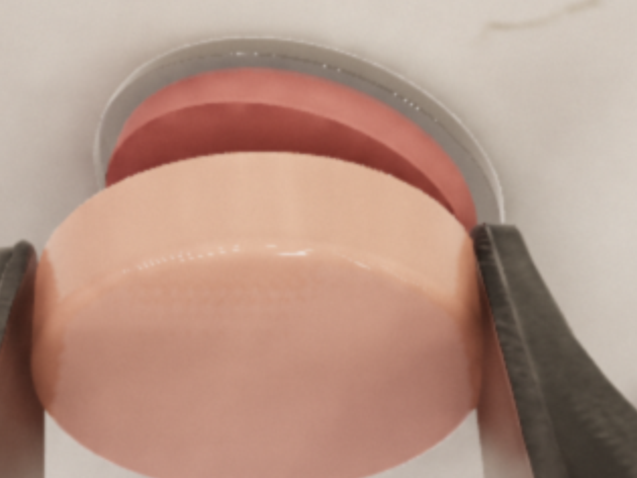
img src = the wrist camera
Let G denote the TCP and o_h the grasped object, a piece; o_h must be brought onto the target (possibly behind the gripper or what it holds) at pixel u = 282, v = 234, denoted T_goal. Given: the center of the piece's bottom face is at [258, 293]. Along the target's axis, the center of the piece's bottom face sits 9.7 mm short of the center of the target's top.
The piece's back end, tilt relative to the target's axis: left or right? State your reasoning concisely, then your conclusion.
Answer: Leading end at [258, 293]
10 mm back along its center line: [259, 361]
If it were straight, that would be at [237, 358]
The difference has a component of 21.7 px right
At about 8.23 px/mm, that's 21.7 / 8.23 = 2.6 mm
Its back end leans asin(2.6 / 10) = 15° that way, so its leading end points left
Final answer: Right
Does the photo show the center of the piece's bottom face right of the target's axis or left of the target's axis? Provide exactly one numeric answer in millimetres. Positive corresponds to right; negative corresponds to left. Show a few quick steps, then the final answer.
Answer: Leading end at [258, 293], target at [282, 234]
Gap along the axis ≈ 9.7 mm
Pushed straight on, it lands at [277, 235]
Its miss has a component of 4.8 px left
Scale that way ≈ 7.77 px/mm
Offset = 4.8 / 7.77 = 0.6 mm
Final answer: -0.6
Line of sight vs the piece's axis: 55 deg
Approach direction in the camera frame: [0.28, -0.74, 0.61]
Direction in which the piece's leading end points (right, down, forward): [0.01, -0.78, 0.63]
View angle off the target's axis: 53 deg
